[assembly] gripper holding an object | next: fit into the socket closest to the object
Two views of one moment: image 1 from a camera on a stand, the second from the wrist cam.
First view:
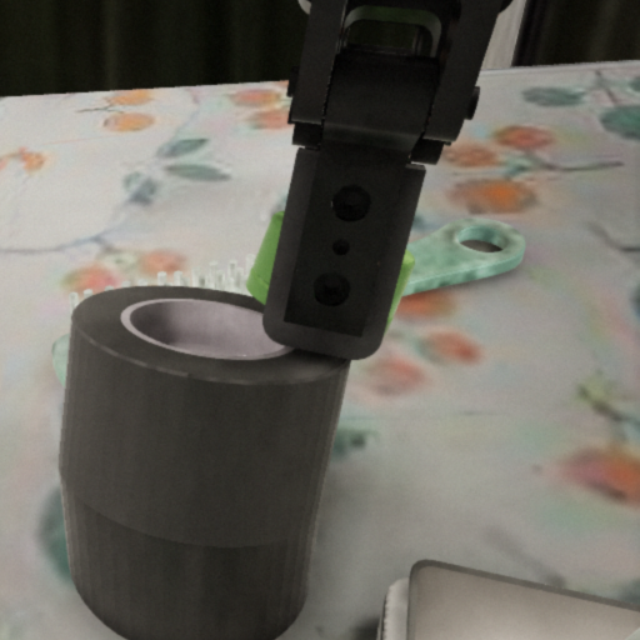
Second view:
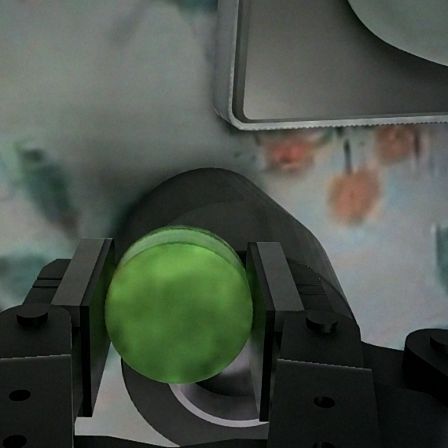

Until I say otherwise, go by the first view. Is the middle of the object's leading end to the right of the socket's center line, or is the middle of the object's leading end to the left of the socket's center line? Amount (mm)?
20.7 mm right
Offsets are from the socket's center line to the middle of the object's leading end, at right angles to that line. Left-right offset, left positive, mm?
-20.7 mm
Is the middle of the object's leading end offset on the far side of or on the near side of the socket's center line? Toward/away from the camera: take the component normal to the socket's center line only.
Far side
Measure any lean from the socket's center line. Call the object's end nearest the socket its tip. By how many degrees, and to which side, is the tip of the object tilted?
10° to the left
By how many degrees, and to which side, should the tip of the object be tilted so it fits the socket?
10° to the right
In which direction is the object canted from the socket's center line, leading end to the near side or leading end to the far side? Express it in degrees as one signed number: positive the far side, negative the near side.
0
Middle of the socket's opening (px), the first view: (207, 326)
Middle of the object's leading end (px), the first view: (314, 306)
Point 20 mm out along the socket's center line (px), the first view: (221, 233)
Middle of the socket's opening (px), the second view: (241, 362)
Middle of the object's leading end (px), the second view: (180, 292)
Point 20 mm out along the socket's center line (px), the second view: (246, 414)
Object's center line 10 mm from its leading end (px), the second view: (179, 305)
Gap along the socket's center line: 3.8 mm
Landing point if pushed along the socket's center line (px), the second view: (180, 284)
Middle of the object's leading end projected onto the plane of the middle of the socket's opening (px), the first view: (311, 323)
